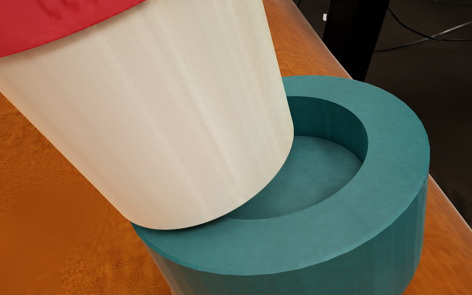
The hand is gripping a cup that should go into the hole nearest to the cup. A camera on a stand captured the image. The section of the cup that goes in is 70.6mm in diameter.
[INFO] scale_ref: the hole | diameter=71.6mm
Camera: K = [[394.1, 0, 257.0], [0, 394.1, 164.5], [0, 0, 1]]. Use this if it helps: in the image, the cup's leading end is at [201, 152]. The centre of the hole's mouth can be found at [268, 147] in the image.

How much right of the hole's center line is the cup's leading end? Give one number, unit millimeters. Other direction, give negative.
-23.8
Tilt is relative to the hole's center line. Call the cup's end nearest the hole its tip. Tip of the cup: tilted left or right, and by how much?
Right by 7°
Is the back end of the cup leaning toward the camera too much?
Yes
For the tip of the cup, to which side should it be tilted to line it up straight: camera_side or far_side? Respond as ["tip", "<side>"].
["tip", "camera_side"]
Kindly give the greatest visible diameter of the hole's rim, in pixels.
196 px
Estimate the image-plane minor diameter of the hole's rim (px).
117 px
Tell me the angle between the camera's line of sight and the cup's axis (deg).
55°
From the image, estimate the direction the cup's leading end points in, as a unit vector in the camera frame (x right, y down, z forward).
[0.31, 0.69, 0.65]
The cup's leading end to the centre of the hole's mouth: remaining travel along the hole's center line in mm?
6.6 mm
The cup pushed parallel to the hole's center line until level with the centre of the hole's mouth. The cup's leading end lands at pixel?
[207, 166]
